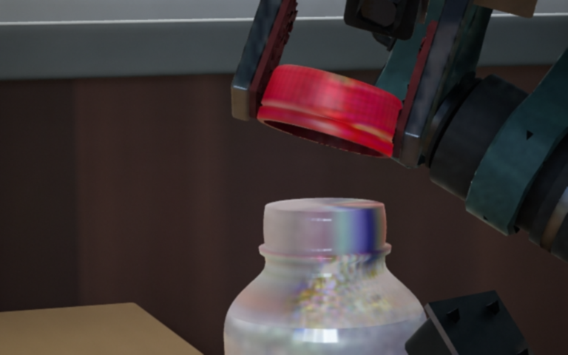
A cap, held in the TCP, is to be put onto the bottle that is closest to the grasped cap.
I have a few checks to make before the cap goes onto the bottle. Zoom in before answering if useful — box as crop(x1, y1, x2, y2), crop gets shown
crop(200, 50, 440, 290)
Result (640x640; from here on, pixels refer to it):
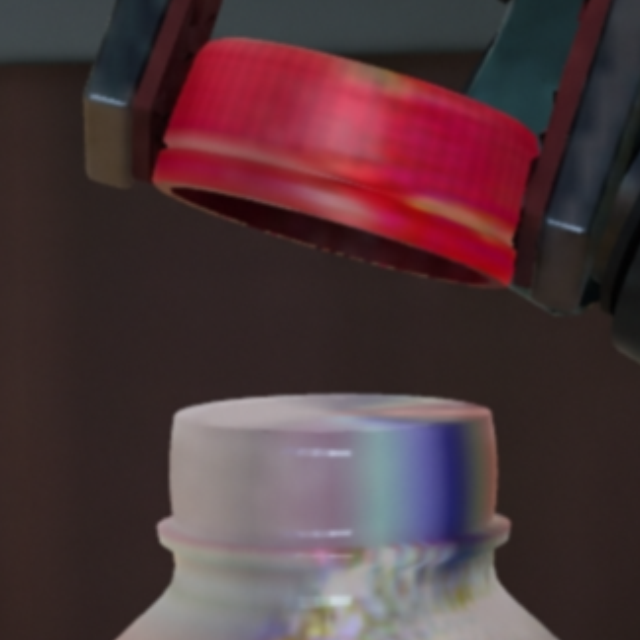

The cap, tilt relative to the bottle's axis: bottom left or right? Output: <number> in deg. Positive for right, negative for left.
-17

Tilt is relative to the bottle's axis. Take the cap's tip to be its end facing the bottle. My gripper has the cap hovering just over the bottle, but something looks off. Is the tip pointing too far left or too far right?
Too far left.

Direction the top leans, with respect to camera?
Away from the camera.

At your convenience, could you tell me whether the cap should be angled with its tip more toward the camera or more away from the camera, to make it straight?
Away

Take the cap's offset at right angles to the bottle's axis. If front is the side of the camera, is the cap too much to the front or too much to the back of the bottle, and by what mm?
Too much to the front, 5.0 mm.

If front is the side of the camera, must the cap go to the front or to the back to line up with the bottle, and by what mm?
To the back, 5.0 mm.
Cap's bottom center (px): (329, 236)
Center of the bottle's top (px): (332, 413)
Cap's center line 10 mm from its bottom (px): (354, 149)
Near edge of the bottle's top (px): (332, 434)
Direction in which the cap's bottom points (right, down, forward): [-0.28, 0.96, -0.06]
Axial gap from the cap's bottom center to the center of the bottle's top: 20.3 mm
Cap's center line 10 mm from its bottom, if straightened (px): (328, 145)
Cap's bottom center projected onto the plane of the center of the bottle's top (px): (331, 419)
